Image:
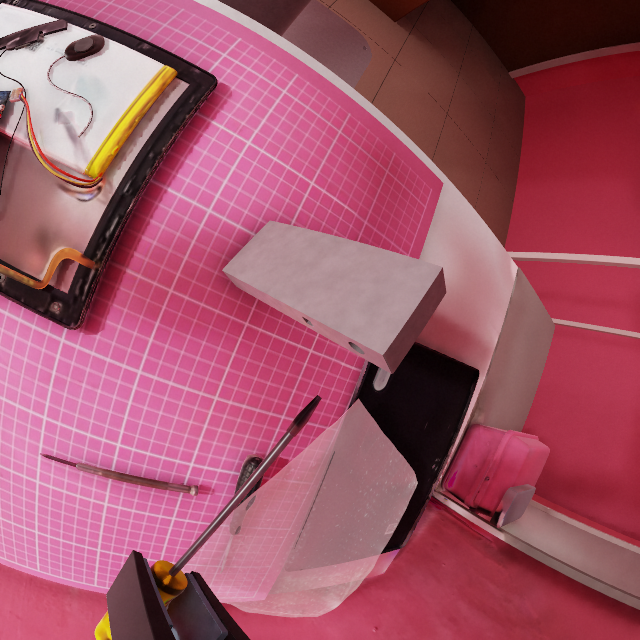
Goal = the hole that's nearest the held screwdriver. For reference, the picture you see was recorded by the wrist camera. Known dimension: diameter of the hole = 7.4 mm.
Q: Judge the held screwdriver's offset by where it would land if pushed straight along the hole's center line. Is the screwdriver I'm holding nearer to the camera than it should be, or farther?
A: It's nearer than it should be.

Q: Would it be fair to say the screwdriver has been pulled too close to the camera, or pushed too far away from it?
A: pulled
